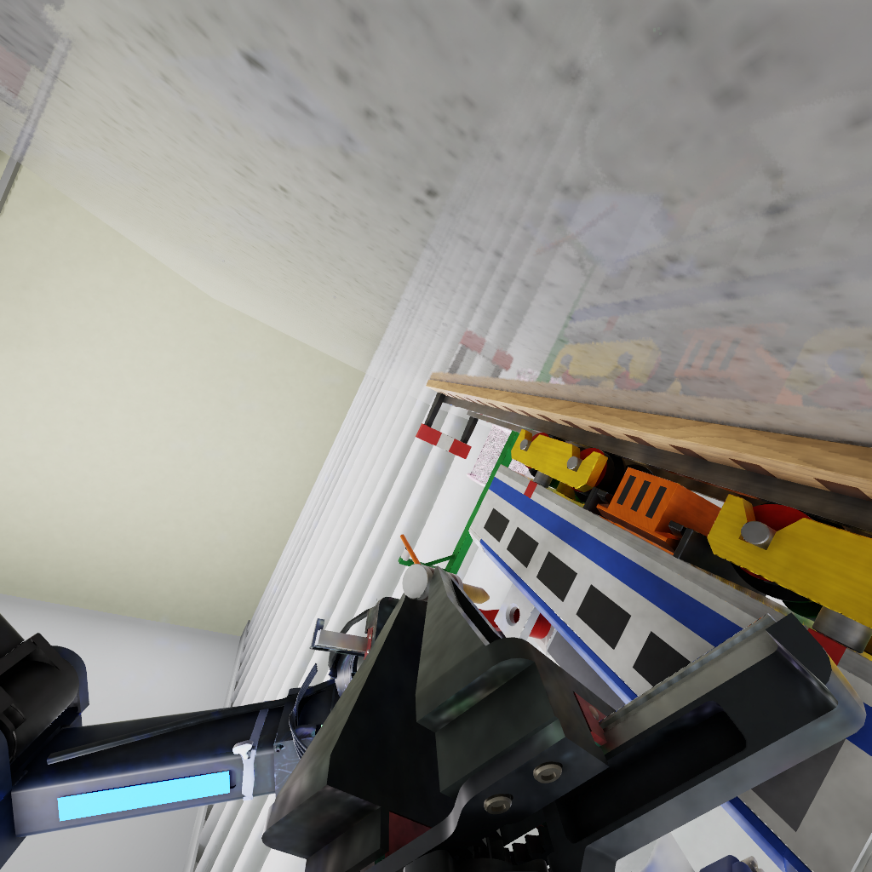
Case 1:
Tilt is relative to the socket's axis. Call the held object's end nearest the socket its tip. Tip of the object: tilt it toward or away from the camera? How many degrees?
Toward, 23°

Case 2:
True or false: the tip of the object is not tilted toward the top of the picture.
False

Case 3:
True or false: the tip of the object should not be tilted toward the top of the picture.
True

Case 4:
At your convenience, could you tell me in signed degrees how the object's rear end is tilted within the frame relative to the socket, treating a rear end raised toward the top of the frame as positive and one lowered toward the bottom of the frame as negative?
-2°

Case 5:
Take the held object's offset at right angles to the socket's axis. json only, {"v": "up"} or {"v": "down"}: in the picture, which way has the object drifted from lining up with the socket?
{"v": "up"}

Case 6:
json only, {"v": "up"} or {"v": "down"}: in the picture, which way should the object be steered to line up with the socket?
{"v": "down"}

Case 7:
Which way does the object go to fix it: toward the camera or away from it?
Toward the camera, 1.9 mm.

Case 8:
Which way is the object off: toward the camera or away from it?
Away from the camera, 1.9 mm.
